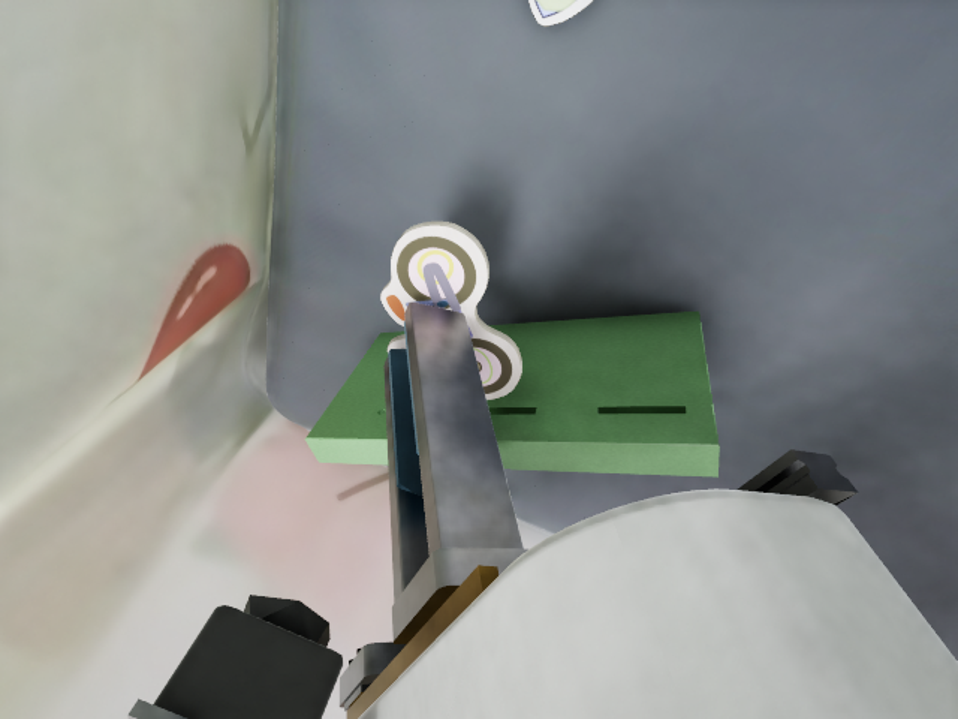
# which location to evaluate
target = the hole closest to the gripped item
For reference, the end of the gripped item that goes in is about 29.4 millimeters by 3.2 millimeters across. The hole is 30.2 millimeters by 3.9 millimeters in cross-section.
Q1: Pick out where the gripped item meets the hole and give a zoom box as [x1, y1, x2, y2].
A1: [280, 140, 580, 440]
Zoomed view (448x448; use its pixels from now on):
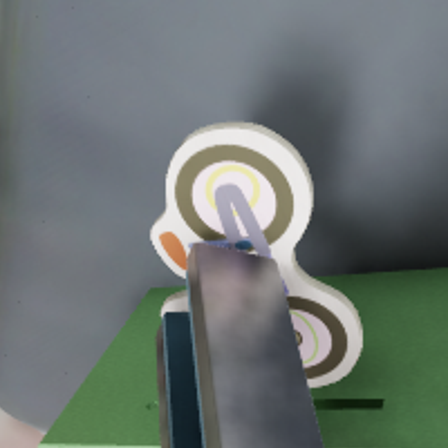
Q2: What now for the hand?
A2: Roll the gripped item 5.8 degrees clockwise, as seen from its tail end. Shift the gripped item 1.6 mm to the right and 3.2 mm away from the viewer. Then slide it straight in.
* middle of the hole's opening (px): (327, 404)
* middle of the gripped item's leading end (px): (315, 383)
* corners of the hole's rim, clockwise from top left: (276, 399), (384, 398), (382, 409), (272, 409)
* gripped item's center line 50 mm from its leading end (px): (257, 211)
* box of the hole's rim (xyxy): [272, 398, 384, 409]
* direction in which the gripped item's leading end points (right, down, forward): [0.26, 0.79, 0.56]
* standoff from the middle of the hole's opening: 10.3 mm
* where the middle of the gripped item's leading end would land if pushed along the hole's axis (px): (324, 413)
